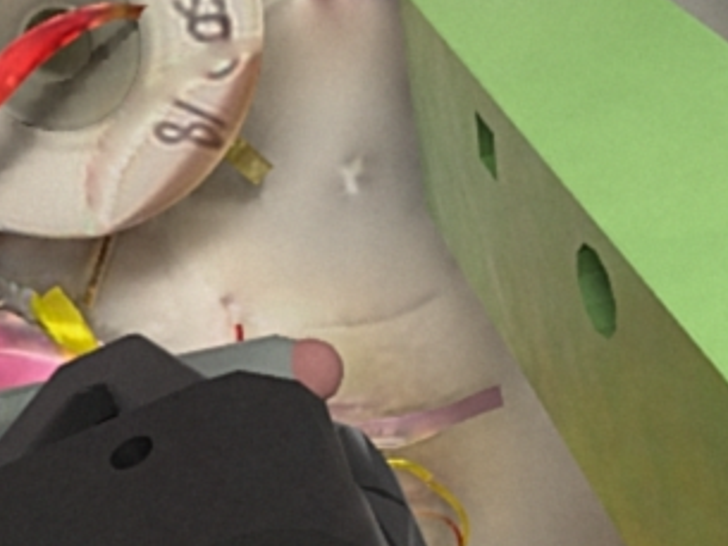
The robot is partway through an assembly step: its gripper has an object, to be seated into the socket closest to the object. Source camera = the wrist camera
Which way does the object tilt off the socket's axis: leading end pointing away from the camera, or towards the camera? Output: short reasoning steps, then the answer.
If it were straight, the object would be seen about 86° from end-on
It's seen about 107° from end-on
Its tail end leans 107 - 86 = 21° away from the camera, so its leading end points towards the camera
So: Towards
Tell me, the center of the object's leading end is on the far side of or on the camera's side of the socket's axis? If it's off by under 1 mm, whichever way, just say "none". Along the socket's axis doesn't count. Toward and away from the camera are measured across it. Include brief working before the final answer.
Leading end at (340, 365), socket at (595, 291)
Gap along the axis ≈ 32.8 mm
Pushed straight in, it lands at (586, 294)
Its miss has a component of 9.7 px away from the camera
Scale that way ≈ 2.49 px/mm
Offset = 9.7 / 2.49 = 3.9 mm
So: Far side
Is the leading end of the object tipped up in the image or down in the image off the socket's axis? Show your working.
Leading end at (340, 365)
10 mm back along its center line: (271, 379)
If it were straight, that would be at (268, 386)
The difference has a component of 6.2 px up in the image
At about 7.32 px/mm, that's 6.2 / 7.32 = 0.8 mm
Its tail end leans asin(0.8 / 10) = 5° that way, so its leading end points down in the image
So: Down
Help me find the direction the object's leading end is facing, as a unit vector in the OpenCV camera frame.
[0.87, -0.15, -0.47]
